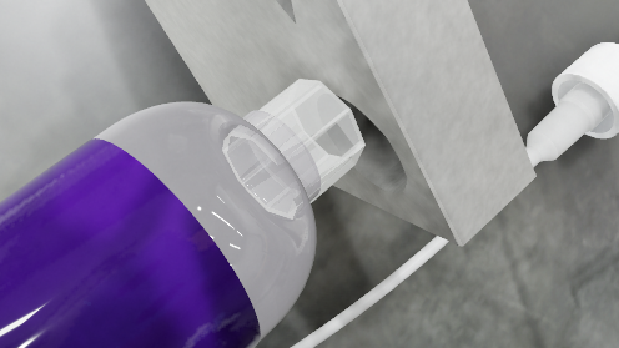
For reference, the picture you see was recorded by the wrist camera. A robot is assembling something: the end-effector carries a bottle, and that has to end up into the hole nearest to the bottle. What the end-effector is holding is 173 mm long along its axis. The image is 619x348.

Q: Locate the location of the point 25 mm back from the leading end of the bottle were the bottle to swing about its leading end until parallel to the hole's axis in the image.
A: (232, 198)
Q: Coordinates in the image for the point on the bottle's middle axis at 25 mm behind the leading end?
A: (236, 193)
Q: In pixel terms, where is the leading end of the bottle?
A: (324, 121)
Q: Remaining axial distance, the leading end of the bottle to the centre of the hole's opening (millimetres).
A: 3.0 mm
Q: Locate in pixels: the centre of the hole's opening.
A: (360, 144)
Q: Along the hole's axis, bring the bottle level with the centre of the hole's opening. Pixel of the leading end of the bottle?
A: (335, 112)
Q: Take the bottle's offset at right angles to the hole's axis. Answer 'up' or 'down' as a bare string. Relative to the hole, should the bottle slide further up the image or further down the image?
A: down
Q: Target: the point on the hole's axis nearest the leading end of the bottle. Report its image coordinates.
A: (350, 153)
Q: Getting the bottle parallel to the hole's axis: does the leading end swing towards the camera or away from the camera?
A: Towards
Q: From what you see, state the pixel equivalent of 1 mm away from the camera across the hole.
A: 1.7
